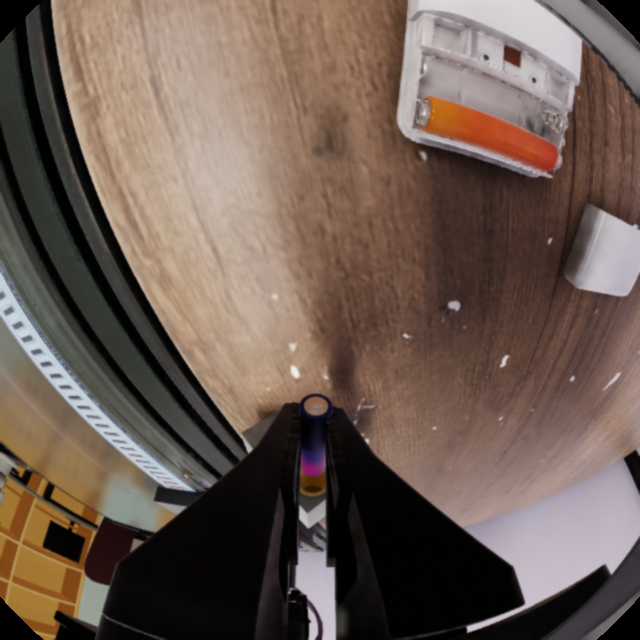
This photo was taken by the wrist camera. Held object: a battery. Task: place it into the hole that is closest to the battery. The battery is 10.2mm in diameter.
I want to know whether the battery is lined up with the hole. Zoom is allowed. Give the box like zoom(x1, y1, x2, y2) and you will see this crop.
zoom(260, 380, 380, 500)
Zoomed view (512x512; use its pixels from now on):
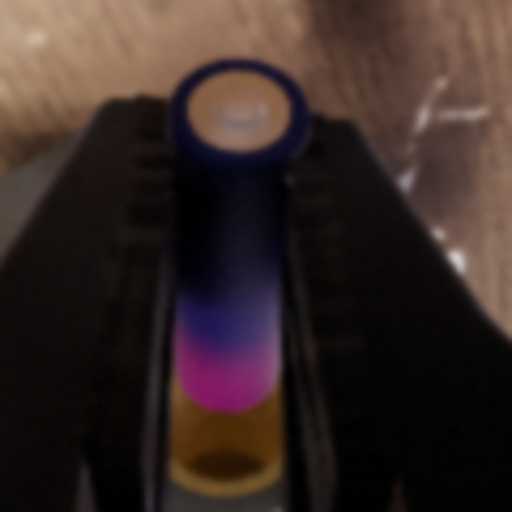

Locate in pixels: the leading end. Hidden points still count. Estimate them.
[227, 368]

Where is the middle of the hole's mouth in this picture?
[224, 421]

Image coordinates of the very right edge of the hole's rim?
[290, 421]

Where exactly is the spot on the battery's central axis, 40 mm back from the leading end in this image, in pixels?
[237, 138]

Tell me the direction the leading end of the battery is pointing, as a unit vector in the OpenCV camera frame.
[-0.04, 0.81, 0.59]

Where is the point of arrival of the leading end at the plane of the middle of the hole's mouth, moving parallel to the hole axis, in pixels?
[227, 405]

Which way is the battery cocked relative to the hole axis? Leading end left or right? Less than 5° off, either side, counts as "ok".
ok

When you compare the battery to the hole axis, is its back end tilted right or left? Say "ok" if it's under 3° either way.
ok

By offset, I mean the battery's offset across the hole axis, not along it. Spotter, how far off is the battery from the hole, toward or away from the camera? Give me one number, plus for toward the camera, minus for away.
-1.9 mm

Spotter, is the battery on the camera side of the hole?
No
